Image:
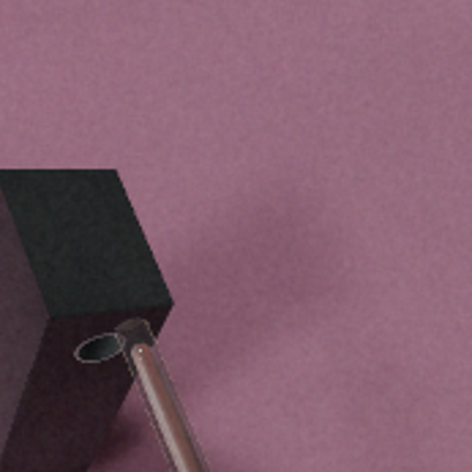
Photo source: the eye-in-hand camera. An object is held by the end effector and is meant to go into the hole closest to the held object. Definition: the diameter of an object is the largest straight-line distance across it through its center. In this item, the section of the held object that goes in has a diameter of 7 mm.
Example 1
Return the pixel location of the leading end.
(130, 324)

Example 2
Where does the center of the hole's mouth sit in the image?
(100, 348)

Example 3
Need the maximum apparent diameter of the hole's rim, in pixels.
47 px

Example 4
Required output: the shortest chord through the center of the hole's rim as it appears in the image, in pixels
22 px

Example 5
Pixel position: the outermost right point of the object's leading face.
(145, 318)

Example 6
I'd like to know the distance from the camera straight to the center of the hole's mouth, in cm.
19.5 cm

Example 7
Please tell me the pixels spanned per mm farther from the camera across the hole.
2.2

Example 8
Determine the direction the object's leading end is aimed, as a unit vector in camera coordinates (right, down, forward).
[-0.42, -0.89, 0.18]

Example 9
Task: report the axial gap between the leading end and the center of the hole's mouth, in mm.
2 mm

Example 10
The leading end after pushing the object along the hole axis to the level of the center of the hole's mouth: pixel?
(126, 315)

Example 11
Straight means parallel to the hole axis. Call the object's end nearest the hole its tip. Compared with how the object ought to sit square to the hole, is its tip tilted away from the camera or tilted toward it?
Toward it

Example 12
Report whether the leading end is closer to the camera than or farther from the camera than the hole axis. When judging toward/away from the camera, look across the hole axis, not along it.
Closer

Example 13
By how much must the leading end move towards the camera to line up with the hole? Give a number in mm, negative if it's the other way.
-10
